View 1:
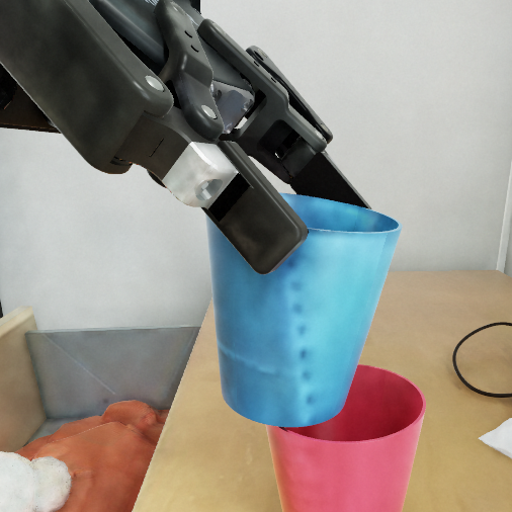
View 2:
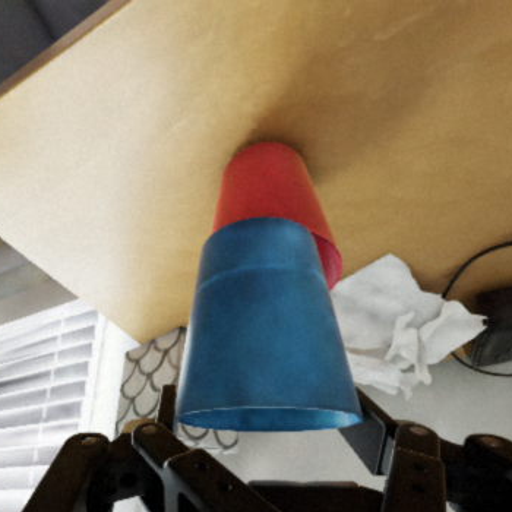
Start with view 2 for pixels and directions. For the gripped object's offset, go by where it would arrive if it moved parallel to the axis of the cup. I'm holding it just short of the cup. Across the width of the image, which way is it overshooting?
To the left.
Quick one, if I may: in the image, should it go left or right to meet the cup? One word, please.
right
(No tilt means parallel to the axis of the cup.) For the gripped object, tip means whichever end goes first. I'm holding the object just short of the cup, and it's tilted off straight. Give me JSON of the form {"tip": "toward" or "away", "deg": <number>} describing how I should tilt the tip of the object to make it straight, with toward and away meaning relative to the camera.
{"tip": "away", "deg": 8}
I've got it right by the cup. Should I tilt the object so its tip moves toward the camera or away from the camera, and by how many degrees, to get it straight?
Tip away from the camera, 8°
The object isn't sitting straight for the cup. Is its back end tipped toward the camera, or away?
Away
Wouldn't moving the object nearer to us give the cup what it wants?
No
